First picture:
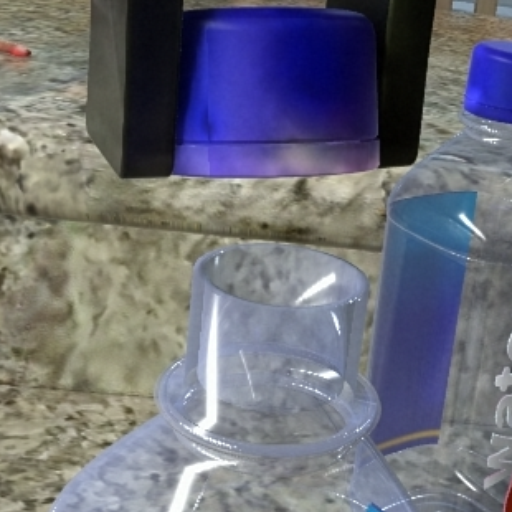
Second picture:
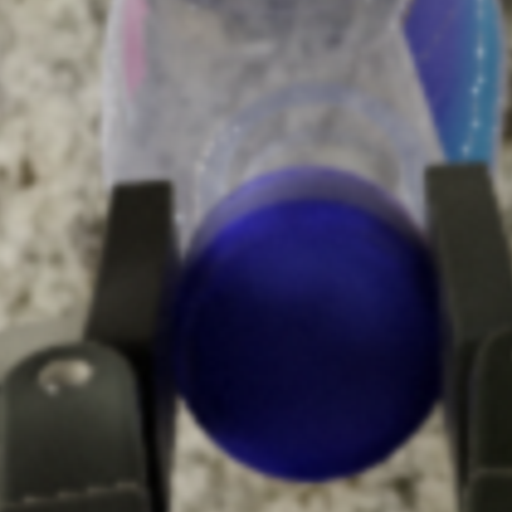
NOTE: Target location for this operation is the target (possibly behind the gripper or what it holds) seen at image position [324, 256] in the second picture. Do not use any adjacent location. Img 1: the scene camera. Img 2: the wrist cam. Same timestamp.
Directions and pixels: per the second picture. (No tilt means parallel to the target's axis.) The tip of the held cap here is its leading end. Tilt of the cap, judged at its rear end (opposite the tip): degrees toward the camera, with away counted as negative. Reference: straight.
14°
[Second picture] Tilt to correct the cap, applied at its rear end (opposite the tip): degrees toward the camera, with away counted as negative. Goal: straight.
-14°
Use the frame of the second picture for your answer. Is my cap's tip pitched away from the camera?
Yes.
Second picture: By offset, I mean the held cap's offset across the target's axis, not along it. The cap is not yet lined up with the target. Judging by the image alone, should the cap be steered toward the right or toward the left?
Toward the right
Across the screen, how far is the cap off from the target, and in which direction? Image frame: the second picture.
2 mm to the left
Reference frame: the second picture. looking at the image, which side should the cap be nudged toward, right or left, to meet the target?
right
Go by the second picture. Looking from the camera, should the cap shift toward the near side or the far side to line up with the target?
Far side
